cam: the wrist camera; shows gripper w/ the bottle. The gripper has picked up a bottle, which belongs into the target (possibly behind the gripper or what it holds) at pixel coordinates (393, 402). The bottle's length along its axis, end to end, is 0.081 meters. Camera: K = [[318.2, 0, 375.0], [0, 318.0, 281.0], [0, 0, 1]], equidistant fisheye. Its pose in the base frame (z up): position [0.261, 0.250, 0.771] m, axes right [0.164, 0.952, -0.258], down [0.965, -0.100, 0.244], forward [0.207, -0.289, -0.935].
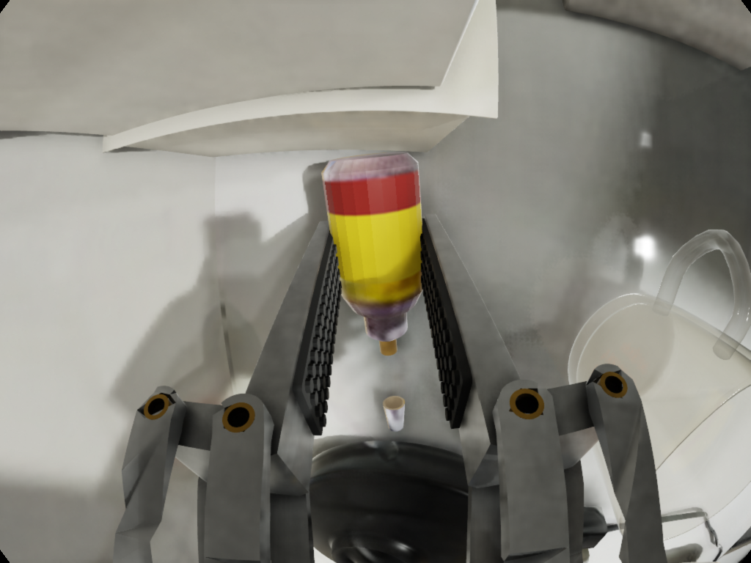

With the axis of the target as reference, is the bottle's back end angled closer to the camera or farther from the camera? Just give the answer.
Closer
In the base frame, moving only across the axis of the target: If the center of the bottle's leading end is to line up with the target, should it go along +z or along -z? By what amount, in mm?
0.1 mm +z
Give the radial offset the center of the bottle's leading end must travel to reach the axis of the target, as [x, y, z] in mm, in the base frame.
[0.0, 0.2, 0.1]
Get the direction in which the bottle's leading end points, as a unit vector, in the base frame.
[0.97, -0.12, -0.21]
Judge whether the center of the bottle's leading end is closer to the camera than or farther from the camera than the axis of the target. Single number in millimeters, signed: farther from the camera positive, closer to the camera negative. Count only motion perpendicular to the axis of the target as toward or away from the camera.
0.2
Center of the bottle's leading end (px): [388, 350]
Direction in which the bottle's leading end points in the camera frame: [0.10, 0.90, 0.43]
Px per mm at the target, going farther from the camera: 1.3
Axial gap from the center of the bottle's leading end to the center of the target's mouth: 30.0 mm
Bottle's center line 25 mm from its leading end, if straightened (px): [383, 297]
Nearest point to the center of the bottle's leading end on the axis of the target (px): [389, 350]
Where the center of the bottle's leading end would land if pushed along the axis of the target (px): [393, 402]
